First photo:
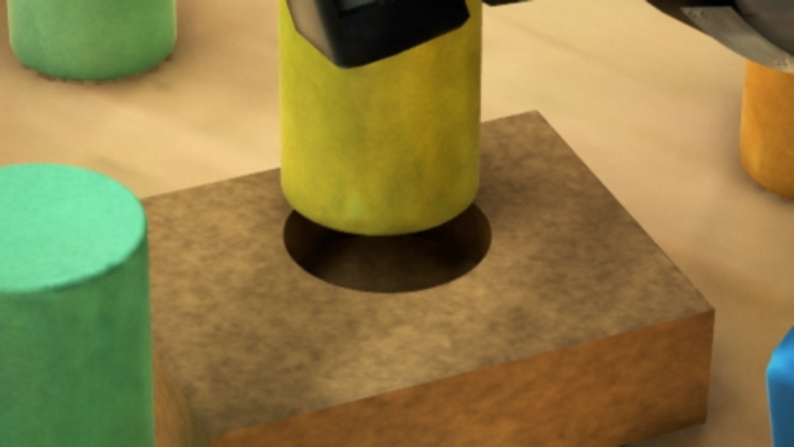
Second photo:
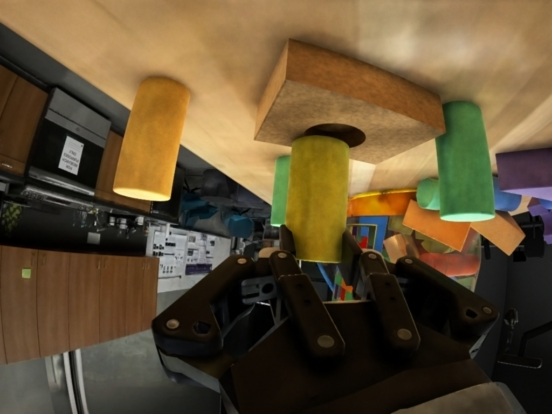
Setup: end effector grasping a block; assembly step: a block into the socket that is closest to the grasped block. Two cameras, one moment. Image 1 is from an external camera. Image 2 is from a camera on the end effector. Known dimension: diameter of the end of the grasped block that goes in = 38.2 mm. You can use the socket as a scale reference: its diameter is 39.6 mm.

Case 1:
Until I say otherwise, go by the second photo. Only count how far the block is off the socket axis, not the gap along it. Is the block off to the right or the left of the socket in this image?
The left

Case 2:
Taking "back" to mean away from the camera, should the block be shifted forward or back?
forward
